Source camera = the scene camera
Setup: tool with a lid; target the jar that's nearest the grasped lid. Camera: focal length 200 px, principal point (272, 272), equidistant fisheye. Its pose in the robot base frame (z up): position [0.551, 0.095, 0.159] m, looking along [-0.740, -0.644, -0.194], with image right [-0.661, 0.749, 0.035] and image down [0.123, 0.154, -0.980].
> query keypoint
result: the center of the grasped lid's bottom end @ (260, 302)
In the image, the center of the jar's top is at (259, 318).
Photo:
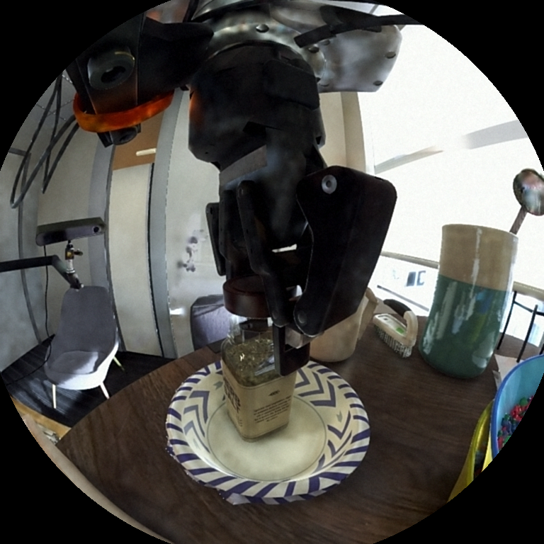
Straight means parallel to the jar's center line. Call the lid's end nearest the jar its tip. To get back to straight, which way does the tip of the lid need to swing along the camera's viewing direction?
Toward the camera

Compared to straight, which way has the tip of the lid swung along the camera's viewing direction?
Away from the camera

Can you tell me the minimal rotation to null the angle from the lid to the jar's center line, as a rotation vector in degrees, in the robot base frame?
[0, -4, 0]

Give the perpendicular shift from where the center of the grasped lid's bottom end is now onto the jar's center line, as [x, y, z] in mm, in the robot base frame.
[-1.0, -1.6, 0.0]

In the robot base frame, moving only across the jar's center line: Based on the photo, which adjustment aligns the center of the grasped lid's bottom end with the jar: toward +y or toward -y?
-y

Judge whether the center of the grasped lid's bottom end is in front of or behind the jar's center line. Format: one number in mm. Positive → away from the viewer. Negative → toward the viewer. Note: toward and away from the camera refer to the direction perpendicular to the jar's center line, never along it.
-1.8

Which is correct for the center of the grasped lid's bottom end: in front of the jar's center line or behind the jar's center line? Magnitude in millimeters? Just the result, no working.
1.8 mm in front

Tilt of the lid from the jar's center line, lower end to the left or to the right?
right

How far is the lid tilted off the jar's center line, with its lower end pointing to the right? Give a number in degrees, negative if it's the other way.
3

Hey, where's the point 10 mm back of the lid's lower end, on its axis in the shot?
(259, 286)

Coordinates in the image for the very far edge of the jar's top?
(259, 308)

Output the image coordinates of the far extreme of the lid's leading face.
(260, 290)

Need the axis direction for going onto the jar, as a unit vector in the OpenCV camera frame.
[-0.03, 0.98, 0.19]

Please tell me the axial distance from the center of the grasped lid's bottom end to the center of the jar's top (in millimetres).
11.8

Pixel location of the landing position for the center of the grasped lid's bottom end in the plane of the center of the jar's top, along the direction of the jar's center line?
(259, 320)

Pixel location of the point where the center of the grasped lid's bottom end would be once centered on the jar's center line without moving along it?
(259, 301)

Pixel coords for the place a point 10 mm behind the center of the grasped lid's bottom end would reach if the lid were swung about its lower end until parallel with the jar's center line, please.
(260, 286)

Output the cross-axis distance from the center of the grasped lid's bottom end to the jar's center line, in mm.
1.9
